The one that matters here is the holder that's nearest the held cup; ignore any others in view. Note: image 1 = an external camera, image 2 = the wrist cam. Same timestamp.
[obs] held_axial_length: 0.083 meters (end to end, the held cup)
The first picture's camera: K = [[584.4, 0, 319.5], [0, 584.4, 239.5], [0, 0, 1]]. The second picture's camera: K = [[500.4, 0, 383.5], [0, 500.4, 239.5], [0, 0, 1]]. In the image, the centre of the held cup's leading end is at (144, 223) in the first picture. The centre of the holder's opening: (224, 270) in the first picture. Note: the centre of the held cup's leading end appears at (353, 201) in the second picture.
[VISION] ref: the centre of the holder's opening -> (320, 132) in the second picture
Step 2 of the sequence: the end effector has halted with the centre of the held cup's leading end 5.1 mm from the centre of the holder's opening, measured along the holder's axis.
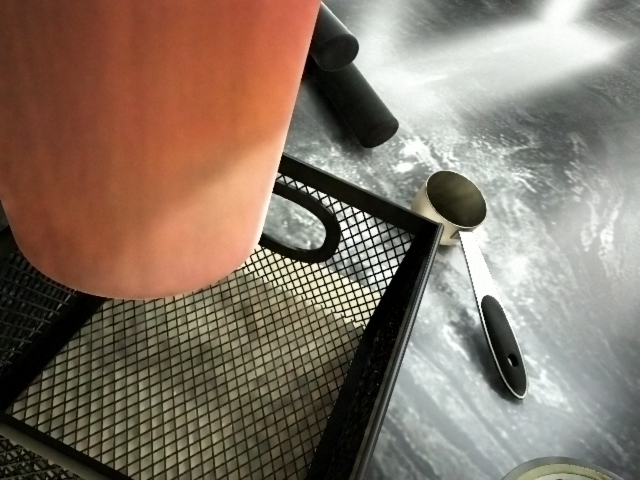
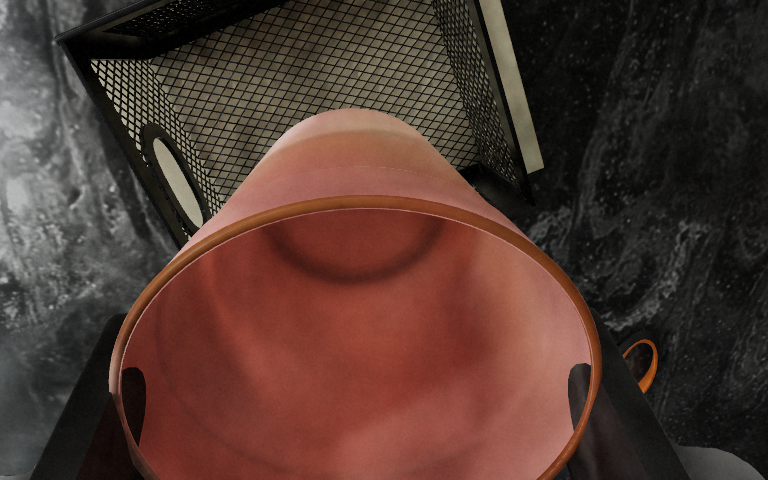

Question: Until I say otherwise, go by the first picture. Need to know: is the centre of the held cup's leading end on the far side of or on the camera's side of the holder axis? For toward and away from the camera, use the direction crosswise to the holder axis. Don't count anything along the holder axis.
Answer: Far side
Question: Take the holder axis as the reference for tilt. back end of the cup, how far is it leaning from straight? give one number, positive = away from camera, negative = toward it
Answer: +7°
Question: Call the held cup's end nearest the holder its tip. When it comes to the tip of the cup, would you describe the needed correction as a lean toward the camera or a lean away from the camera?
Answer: Away
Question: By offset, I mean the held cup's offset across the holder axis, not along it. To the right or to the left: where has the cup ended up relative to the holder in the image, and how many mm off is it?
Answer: To the left, 20.6 mm
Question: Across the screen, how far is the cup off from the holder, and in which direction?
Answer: 20.6 mm to the left
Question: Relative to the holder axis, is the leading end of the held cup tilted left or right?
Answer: Right
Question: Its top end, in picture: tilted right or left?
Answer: left
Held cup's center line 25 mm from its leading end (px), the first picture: (142, 131)
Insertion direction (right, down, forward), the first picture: [-0.26, 0.68, 0.68]
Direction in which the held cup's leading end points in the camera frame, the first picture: [-0.16, 0.78, 0.61]
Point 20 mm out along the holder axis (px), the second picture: (317, 142)
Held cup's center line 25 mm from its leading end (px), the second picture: (355, 241)
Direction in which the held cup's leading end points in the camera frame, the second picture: [-0.07, -0.48, 0.88]
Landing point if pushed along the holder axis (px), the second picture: (352, 197)
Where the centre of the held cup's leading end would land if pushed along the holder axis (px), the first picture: (143, 237)
